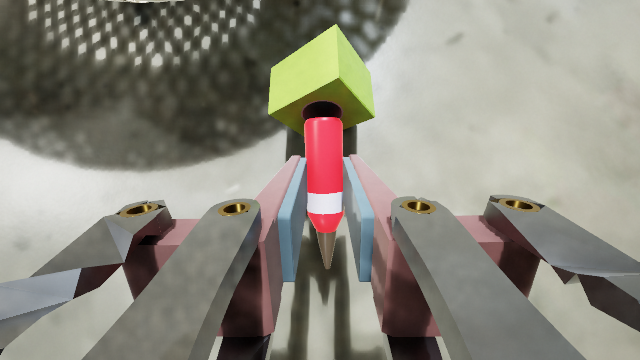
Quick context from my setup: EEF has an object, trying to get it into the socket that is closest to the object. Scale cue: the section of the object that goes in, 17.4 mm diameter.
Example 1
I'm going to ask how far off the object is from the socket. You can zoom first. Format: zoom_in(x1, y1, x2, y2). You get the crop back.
zoom_in(210, 70, 400, 260)
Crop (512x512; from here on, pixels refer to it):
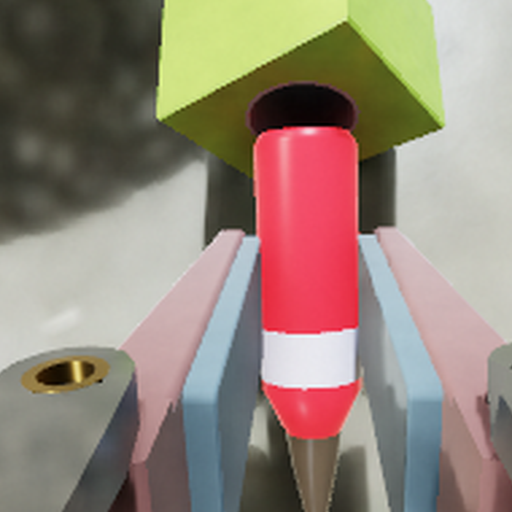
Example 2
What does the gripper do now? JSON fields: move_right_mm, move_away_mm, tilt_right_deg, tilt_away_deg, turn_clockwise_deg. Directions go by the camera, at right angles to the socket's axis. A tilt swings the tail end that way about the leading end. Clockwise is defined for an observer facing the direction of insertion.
{"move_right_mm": -0.4, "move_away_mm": 0.6, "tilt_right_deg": 0, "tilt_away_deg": -27, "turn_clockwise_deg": 0}
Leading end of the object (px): (304, 133)
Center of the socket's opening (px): (302, 118)
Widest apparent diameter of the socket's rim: 105 px
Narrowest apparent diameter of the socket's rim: 64 px
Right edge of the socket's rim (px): (355, 117)
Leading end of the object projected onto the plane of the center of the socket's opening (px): (304, 116)
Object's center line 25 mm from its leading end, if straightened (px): (308, 269)
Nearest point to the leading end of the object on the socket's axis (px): (302, 135)
